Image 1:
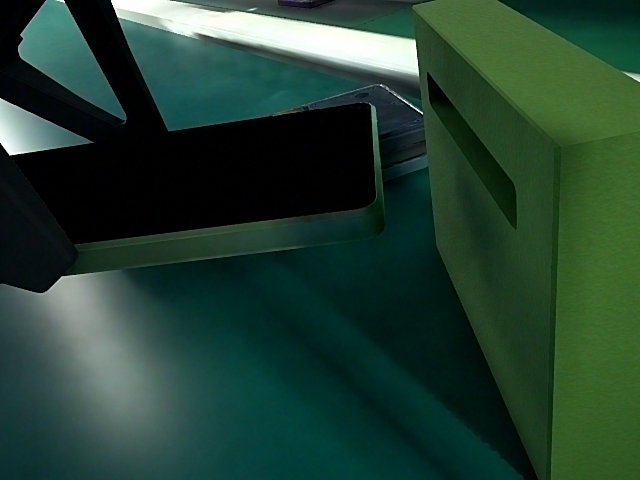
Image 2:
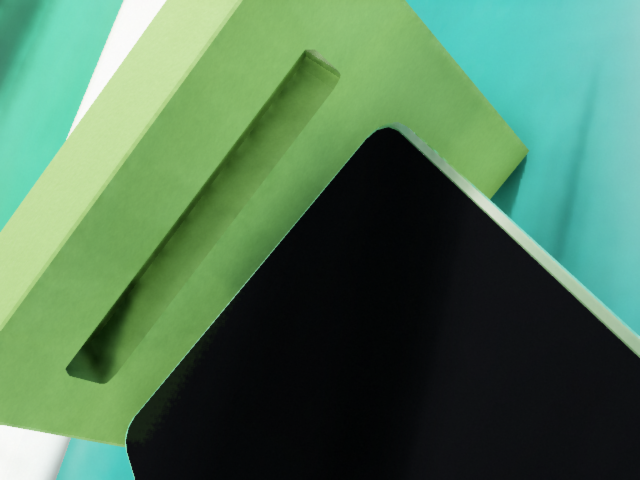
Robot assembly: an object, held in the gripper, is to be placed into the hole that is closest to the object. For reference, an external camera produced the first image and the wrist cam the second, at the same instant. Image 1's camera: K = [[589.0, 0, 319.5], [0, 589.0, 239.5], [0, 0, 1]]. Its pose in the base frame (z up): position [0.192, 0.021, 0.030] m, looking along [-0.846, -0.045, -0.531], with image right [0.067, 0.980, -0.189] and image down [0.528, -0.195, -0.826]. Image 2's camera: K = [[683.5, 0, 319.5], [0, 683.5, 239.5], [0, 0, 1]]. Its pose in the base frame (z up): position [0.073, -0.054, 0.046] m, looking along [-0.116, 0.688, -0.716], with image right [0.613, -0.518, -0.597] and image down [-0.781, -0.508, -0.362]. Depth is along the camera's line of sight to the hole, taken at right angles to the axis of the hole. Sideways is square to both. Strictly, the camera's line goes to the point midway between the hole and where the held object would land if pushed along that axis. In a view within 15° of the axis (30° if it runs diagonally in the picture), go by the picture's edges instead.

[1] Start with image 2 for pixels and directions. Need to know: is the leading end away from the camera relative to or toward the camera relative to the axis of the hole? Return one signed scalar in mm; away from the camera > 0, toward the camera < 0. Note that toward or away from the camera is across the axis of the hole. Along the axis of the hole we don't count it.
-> +0.7

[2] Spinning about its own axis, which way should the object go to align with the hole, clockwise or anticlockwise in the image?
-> It should go clockwise.

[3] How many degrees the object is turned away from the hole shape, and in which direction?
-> 4° counterclockwise

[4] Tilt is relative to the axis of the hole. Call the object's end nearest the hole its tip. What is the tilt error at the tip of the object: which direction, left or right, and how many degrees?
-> Right, 6°

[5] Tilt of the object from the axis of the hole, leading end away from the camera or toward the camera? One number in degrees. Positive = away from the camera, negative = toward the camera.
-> -1
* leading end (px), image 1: (380, 154)
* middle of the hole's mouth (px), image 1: (462, 135)
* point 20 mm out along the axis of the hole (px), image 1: (389, 150)
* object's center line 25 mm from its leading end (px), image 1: (290, 167)
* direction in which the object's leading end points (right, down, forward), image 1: [0.98, -0.12, -0.13]
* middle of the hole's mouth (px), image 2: (202, 225)
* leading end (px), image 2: (254, 288)
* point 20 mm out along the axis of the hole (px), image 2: (244, 278)
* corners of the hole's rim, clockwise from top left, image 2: (309, 43), (343, 76), (107, 385), (61, 373)
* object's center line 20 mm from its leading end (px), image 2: (299, 366)
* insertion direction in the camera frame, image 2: [-0.52, -0.51, 0.69]
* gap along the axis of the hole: 22.8 mm
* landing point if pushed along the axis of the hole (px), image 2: (204, 227)
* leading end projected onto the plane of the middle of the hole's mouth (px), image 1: (462, 137)

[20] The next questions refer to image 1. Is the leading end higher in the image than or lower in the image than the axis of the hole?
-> lower

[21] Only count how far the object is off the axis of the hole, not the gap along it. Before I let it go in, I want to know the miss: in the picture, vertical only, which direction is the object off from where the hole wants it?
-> Down
